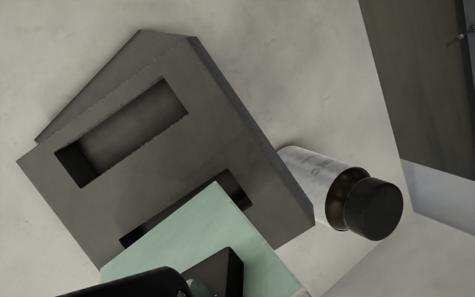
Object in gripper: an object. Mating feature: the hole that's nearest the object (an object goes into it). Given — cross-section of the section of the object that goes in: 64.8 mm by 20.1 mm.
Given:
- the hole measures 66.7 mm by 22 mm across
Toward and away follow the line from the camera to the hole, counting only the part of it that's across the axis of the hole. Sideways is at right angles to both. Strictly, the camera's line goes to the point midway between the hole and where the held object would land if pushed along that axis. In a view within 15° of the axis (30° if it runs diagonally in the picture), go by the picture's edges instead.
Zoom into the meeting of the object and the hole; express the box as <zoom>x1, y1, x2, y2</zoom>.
<zoom>120, 37, 380, 297</zoom>
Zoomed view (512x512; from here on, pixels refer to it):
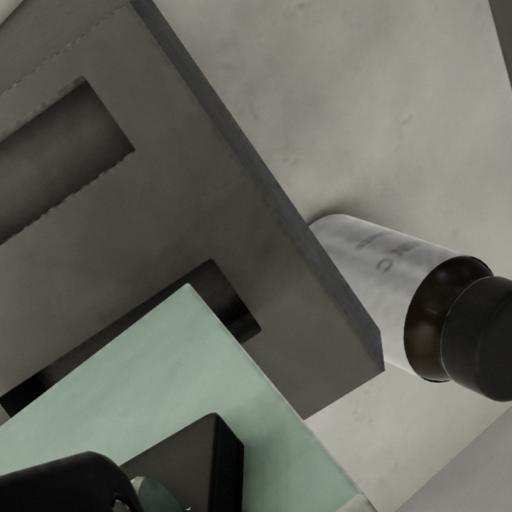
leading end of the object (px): (101,399)
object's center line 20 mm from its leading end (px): (111,430)
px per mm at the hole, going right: 4.0
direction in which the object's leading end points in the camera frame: [-0.22, -0.17, 0.96]
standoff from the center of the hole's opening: 19.4 mm
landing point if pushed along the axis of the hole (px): (117,371)
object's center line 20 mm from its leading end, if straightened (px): (81,434)

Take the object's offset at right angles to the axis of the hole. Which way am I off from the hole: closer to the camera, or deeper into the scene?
Deeper into the scene.

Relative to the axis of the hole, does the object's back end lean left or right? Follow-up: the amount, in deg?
14.9° right

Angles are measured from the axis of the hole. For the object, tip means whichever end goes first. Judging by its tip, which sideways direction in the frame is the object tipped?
Left

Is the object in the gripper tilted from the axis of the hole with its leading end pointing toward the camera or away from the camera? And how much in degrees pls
10.9° away

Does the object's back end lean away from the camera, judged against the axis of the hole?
no

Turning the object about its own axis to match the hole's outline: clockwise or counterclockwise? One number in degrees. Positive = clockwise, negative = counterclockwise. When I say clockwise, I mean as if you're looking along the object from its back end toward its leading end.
0.6
